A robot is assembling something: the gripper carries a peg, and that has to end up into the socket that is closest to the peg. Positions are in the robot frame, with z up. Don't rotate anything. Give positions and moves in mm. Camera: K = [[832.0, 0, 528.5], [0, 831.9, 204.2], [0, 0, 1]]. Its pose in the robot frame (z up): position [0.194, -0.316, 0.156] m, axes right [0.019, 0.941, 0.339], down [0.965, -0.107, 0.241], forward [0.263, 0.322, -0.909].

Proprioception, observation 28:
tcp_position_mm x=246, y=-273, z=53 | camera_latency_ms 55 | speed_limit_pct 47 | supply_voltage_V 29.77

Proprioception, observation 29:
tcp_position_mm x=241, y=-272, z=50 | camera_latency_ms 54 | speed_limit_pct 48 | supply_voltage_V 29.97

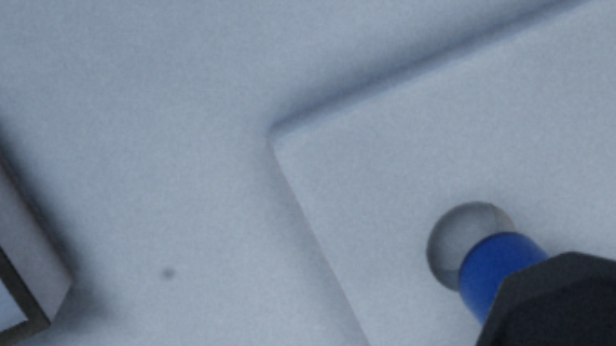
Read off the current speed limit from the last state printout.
48%
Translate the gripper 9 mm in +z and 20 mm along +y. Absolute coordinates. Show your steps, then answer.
Now at x=241, y=-272, z=50
Move by x=0, y=20, z=9
x: 241 + 0 = 241
y: -272 + 20 = -252
z: 50 + 9 = 59
=> x=241, y=-252, z=59
